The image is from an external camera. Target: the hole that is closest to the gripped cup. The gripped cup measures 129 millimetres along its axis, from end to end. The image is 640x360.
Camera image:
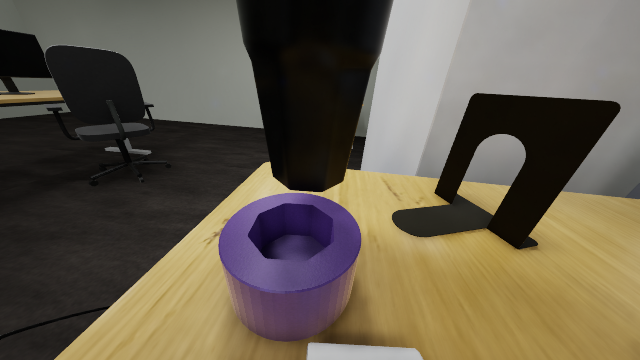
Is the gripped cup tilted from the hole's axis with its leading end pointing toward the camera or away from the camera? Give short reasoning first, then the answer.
If it were straight, the gripped cup would be seen about 65° from end-on
It's seen about 60° from end-on
Its back end leans 65 - 60 = 5° toward the camera, so its leading end points away from the camera
=> Away

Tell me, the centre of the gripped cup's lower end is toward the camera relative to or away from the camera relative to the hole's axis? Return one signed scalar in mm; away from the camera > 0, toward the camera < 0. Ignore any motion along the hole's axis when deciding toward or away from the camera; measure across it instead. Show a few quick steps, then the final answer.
Leading end at [309, 172], hole at [293, 226]
Gap along the axis ≈ 36.8 mm
Pushed straight in, it lands at [307, 212]
Its miss has a component of 14.3 px away from the camera
Scale that way ≈ 0.8 px/mm
Offset = 14.3 / 0.8 = 17.9 mm
=> 17.9
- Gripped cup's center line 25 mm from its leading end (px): [310, 140]
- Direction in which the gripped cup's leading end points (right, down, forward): [-0.06, 0.84, 0.54]
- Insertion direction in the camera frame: [-0.06, 0.89, 0.45]
